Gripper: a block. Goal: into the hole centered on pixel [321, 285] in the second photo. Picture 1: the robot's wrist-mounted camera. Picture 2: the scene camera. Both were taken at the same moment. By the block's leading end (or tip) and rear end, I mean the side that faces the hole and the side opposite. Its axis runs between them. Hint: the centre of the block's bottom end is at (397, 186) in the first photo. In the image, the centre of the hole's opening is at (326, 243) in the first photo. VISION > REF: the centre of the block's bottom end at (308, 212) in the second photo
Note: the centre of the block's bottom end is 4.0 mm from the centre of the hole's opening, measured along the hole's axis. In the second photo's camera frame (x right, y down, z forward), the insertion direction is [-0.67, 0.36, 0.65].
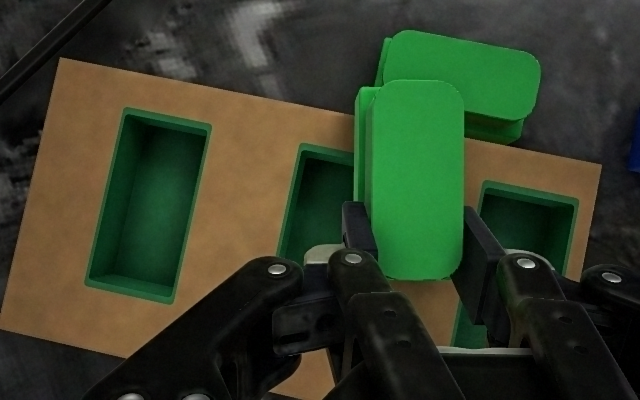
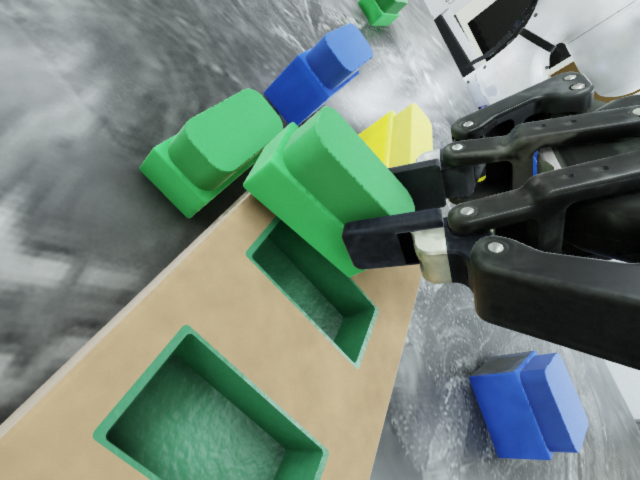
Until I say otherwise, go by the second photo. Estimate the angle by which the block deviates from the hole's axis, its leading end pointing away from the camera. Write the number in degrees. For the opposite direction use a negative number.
-4

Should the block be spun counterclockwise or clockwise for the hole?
Clockwise

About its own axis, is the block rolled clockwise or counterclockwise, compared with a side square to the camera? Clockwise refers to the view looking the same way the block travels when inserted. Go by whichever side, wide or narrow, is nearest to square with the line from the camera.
Counterclockwise

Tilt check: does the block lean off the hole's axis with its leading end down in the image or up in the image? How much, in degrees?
1 deg down

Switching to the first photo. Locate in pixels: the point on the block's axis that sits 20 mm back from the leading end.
(407, 182)

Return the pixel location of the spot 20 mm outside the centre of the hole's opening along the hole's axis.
(324, 244)

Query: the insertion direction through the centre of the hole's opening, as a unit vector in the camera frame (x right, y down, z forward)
[0.05, 0.05, 1.00]

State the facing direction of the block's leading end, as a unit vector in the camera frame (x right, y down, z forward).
[-0.03, 0.03, 1.00]

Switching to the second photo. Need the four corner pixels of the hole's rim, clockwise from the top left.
(288, 210), (375, 308), (355, 364), (250, 256)

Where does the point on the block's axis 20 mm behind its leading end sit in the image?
(341, 190)

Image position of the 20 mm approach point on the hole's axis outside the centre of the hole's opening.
(355, 271)

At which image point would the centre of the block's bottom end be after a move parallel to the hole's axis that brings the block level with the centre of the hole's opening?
(302, 216)

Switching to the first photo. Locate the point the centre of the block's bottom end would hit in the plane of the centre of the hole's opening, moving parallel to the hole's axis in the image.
(396, 187)
